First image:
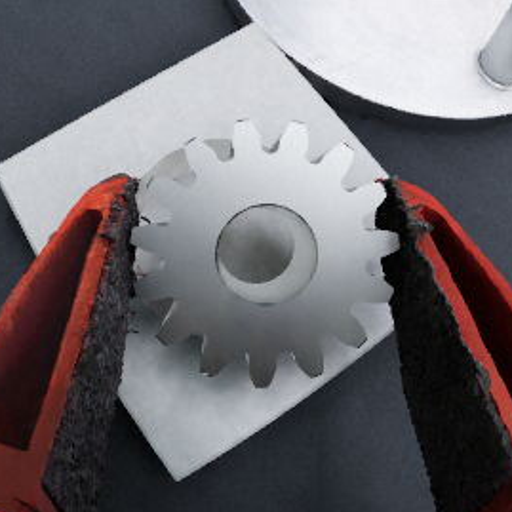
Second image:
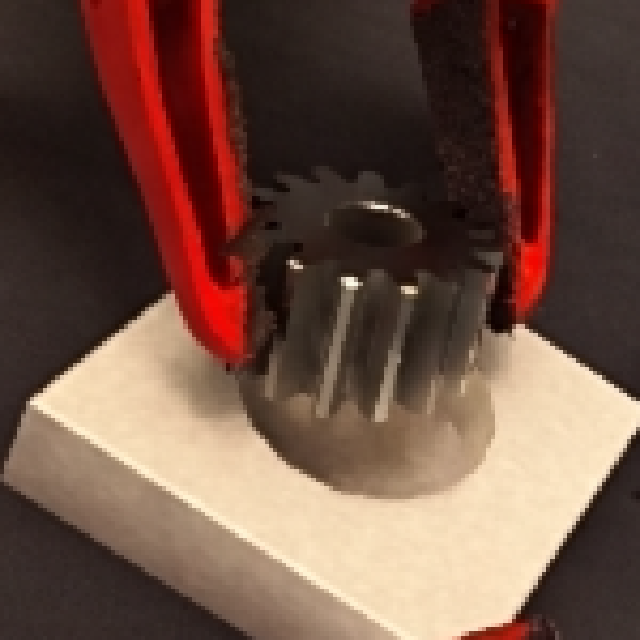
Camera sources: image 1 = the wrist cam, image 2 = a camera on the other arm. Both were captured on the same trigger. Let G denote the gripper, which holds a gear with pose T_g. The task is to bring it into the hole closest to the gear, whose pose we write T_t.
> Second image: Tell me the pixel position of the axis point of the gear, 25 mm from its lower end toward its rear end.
(374, 226)
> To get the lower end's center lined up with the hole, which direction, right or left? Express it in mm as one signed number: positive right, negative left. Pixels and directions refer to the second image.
7.3
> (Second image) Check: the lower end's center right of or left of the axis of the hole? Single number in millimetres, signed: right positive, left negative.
-7.3
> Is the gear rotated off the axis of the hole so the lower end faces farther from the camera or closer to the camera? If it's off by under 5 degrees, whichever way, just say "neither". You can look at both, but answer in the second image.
closer
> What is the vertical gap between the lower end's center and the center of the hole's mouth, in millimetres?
7.4 mm
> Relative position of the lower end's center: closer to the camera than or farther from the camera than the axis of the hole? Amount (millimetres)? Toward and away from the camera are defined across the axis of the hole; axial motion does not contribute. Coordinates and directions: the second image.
closer, 0.6 mm
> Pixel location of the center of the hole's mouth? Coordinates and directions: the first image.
(226, 233)
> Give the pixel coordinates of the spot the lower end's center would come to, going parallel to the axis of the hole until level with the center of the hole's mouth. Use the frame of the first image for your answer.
(253, 255)
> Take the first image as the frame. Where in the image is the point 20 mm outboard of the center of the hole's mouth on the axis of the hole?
(228, 201)
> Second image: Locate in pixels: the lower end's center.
(346, 352)
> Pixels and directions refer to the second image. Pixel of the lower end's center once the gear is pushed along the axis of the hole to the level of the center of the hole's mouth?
(332, 379)
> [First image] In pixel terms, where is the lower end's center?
(256, 245)
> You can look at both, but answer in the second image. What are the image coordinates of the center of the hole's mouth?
(372, 395)
